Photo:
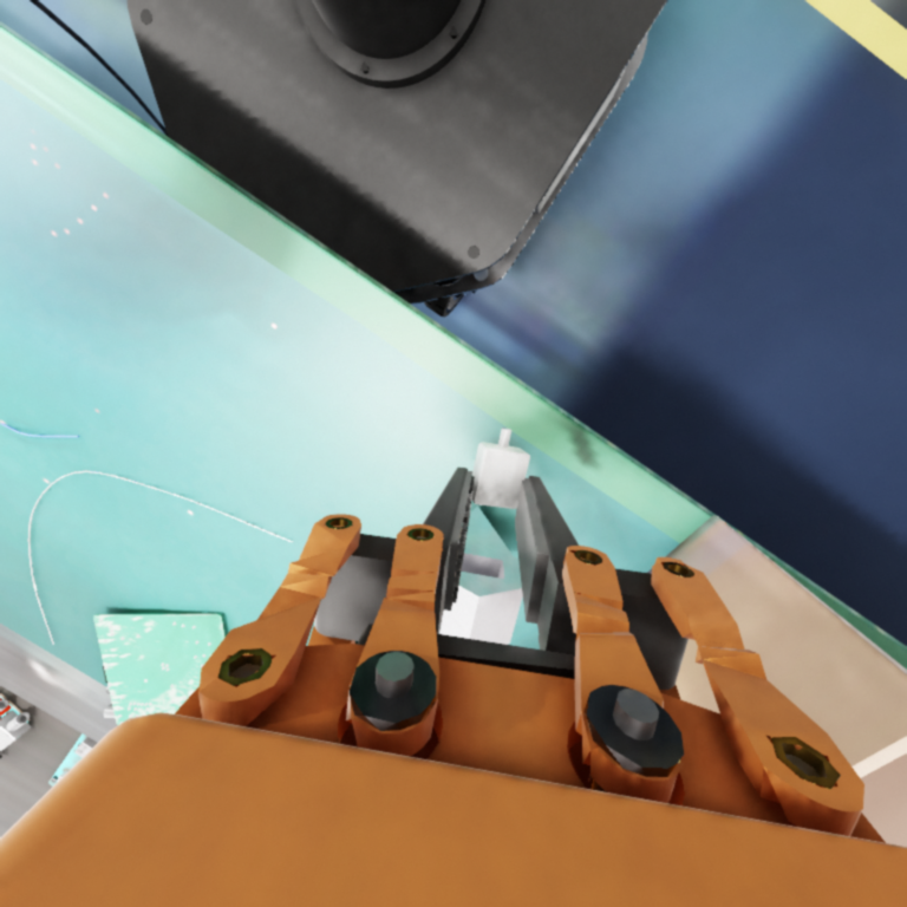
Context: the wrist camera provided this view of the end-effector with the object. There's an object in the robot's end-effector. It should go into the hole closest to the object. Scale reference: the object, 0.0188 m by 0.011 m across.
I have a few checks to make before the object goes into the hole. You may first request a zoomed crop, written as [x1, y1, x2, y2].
[330, 380, 580, 630]
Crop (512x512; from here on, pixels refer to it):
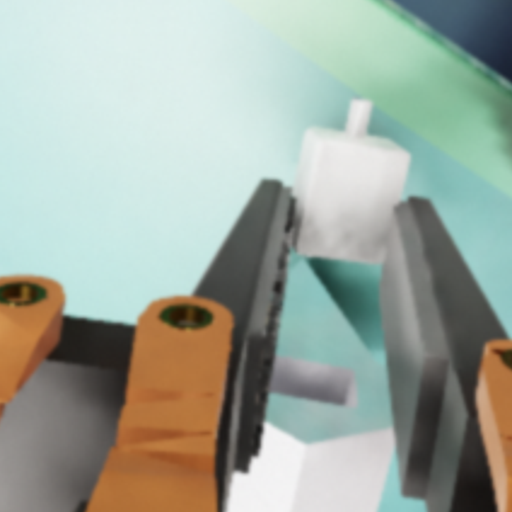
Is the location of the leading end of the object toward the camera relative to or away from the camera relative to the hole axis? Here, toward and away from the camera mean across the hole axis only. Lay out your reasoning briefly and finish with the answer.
Leading end at (332, 250), hole at (304, 378)
Gap along the axis ≈ 27.6 mm
Pushed straight in, it lands at (305, 370)
Its miss has a component of 8.0 px away from the camera
Scale that way ≈ 2.65 px/mm
Offset = 8.0 / 2.65 = 3.0 mm
So: away
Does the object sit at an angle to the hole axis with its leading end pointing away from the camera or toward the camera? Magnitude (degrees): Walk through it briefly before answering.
If it were straight, the object would be seen about 67° from end-on
It's seen about 72° from end-on
Its rear end leans 72 - 67 = 5° away from the camera, so its leading end points toward the camera
So: toward, 5°
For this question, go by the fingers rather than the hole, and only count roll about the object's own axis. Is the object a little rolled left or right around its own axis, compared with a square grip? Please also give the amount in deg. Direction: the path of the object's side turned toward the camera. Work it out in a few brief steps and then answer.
Across its leading end, its midline runs from (287, 245) to (376, 256)
Square in the fingers, that would run from (286, 240) to (378, 261)
So it's rolled about 16° right
So: right, 16°
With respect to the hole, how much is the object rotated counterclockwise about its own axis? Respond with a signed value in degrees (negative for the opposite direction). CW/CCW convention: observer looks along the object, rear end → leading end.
13
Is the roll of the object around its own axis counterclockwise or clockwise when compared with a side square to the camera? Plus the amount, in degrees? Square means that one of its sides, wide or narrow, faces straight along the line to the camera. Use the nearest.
counterclockwise, 20°
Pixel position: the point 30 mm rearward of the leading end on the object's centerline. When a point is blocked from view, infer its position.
(366, 103)
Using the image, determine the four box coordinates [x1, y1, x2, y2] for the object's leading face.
[281, 235, 385, 267]
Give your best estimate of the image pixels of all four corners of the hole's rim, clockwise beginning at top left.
(254, 351), (354, 369), (359, 409), (250, 389)
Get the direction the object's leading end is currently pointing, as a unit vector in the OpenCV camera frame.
[-0.20, 0.96, 0.22]
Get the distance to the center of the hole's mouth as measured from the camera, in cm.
17.0 cm
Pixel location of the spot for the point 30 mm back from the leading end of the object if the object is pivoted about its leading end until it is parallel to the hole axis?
(364, 105)
